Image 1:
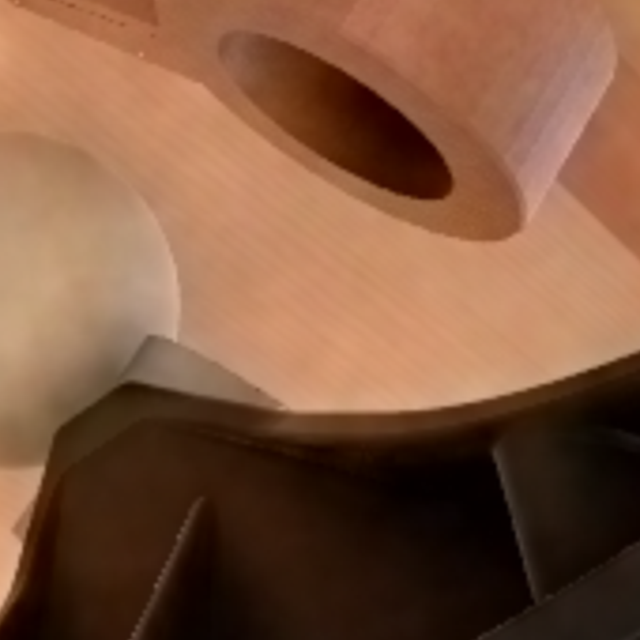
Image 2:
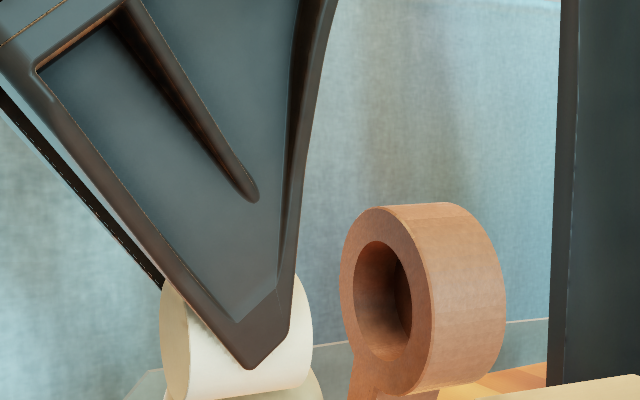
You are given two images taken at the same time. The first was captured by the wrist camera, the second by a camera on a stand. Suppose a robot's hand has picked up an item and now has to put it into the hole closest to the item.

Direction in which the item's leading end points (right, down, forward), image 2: [0.91, -0.03, 0.41]
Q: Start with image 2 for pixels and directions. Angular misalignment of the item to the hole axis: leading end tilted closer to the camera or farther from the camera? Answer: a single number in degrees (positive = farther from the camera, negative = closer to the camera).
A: 0
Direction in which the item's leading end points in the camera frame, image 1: [0.55, -0.76, 0.35]
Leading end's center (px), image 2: (289, 326)
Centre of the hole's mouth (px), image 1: (333, 118)
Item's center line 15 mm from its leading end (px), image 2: (229, 332)
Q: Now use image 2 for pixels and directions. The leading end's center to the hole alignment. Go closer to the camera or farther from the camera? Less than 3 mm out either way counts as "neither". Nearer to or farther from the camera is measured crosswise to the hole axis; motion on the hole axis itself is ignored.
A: Farther
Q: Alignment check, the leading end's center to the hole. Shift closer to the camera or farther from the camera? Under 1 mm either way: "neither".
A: Farther
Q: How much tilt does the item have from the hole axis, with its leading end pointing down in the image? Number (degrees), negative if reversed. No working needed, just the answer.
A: 1
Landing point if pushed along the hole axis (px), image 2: (404, 311)
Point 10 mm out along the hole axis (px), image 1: (287, 187)
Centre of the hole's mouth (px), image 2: (380, 300)
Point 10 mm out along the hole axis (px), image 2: (347, 304)
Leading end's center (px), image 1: (250, 402)
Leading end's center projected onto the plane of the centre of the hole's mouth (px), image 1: (396, 181)
